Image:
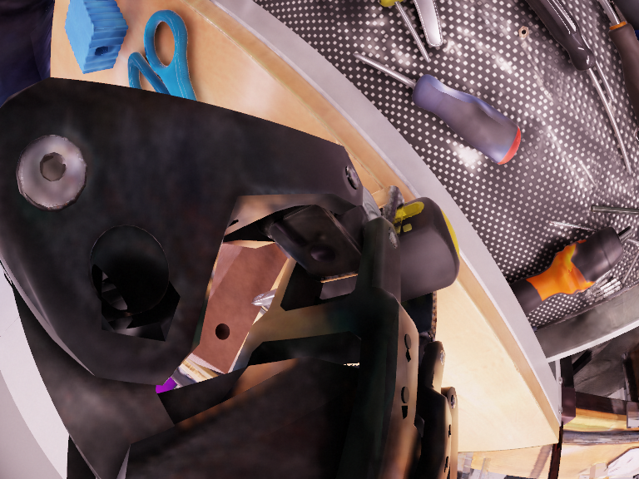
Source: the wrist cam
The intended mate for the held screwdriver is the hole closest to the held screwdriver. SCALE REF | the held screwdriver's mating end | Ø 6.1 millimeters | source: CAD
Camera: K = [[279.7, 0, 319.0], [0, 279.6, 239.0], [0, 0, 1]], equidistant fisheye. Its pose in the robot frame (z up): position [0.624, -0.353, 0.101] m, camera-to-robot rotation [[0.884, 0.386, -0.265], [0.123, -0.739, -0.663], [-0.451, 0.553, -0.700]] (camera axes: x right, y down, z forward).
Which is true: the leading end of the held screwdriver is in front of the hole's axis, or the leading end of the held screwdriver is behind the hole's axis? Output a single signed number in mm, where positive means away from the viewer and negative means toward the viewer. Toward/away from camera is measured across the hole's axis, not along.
16
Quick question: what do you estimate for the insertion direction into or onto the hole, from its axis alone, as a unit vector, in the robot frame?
[-0.73, -0.68, 0.00]
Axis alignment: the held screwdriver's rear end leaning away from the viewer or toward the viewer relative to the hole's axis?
away
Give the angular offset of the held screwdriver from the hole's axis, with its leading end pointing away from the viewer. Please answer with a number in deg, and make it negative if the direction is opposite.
-13
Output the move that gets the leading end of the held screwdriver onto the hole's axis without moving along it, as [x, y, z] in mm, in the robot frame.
[-0.7, 0.7, 21.6]
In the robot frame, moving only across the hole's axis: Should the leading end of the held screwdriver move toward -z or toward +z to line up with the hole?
+z
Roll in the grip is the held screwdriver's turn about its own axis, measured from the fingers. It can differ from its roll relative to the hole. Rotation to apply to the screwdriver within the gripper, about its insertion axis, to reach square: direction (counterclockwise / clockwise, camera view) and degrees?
clockwise, 12°
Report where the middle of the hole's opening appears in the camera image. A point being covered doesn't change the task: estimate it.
[222, 331]
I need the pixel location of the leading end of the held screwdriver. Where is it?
[253, 302]
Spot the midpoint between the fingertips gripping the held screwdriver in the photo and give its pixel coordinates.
[394, 240]
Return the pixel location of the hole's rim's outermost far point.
[230, 331]
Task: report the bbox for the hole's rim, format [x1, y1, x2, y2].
[215, 323, 229, 339]
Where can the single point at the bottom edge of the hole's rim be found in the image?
[223, 340]
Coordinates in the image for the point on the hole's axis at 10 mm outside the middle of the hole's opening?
[233, 332]
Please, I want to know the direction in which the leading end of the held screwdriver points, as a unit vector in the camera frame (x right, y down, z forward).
[-0.84, 0.35, 0.42]
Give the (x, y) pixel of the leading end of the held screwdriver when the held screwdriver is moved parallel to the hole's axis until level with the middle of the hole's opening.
[250, 302]
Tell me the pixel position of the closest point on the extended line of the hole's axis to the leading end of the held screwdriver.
[225, 331]
